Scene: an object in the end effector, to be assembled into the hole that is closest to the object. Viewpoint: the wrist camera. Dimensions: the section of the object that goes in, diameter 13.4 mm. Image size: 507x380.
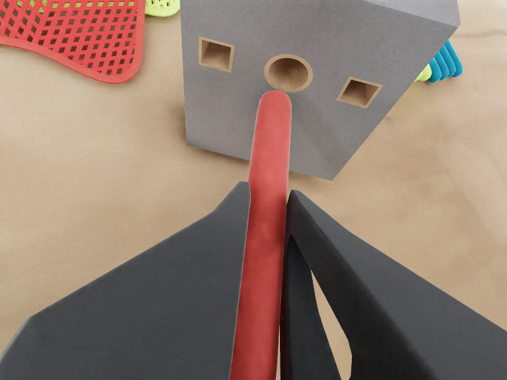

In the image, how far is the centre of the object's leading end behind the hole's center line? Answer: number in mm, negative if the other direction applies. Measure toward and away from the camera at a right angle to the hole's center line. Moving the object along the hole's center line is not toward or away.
0.3

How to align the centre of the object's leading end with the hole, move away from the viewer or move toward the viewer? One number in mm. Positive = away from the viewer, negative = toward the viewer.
-0.3

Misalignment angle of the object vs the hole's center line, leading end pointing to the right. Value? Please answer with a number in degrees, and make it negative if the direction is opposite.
-5

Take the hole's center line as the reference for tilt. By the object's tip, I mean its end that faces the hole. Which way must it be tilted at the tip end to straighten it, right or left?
right

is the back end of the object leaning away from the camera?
no

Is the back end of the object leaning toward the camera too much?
Yes

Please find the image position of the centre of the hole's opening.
[288, 74]

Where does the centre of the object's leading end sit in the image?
[275, 100]

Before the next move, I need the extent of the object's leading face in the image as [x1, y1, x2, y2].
[260, 89, 291, 111]

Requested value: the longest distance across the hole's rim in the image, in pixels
40 px

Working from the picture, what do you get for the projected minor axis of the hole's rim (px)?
31 px

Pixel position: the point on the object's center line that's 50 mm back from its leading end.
[264, 218]

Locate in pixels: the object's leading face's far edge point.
[273, 111]

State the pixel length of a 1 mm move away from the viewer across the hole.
1.9

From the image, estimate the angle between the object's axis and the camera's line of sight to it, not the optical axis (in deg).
46°

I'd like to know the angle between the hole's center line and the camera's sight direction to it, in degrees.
43°

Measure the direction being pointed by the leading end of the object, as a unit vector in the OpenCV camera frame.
[0.10, -0.87, 0.47]

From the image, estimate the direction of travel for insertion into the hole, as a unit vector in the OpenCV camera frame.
[0.18, -0.87, 0.45]

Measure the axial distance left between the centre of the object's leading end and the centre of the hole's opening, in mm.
14.6 mm

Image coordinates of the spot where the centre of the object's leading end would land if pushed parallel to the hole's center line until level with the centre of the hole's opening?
[281, 73]

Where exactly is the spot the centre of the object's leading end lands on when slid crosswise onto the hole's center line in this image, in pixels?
[282, 101]
